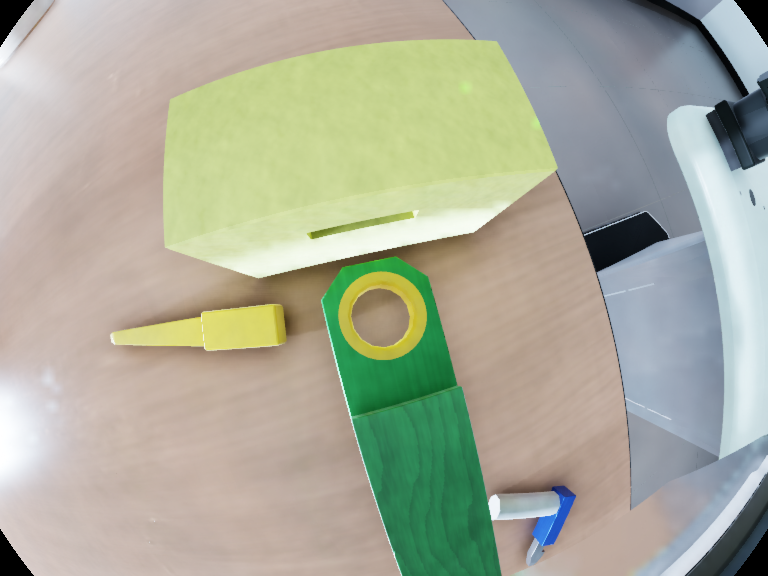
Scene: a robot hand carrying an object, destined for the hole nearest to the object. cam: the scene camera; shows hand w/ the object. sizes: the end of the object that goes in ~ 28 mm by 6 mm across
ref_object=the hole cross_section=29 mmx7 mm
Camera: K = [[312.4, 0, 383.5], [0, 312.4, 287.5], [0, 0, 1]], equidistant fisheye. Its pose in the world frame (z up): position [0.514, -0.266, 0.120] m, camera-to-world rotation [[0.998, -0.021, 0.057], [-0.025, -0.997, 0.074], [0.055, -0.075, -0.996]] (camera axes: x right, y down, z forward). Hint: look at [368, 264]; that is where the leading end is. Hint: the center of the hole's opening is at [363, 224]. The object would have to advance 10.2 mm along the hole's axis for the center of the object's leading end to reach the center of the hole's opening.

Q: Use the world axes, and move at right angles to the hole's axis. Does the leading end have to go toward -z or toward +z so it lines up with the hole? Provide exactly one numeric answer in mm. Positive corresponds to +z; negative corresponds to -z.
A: 2.8
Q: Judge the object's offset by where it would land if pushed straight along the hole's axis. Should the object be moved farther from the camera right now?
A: No
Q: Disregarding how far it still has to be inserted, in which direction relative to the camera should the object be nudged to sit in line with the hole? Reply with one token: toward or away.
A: toward
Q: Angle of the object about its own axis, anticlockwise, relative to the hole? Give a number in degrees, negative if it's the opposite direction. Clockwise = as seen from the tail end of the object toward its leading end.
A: -8
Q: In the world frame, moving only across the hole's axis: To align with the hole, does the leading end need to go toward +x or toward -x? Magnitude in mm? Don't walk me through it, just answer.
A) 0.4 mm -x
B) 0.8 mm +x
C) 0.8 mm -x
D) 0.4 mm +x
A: B
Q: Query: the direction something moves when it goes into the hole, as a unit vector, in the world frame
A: [-0.19, 0.98, 0.00]
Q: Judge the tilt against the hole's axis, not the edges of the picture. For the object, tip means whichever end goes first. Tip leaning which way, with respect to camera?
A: Away from the camera.
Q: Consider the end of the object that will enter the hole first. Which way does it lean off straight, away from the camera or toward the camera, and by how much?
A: Away from the camera, 7°
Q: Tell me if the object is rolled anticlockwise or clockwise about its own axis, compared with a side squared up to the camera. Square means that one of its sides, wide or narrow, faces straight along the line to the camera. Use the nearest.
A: Clockwise
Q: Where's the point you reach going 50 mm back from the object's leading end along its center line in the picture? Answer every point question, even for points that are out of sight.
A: [416, 449]
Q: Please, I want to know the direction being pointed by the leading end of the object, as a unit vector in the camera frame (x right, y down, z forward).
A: [-0.25, -0.95, 0.17]
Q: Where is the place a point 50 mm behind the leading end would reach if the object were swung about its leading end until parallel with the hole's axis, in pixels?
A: [408, 443]
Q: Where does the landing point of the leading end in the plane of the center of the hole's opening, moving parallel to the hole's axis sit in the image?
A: [360, 227]
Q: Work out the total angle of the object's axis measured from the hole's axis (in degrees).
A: 7°
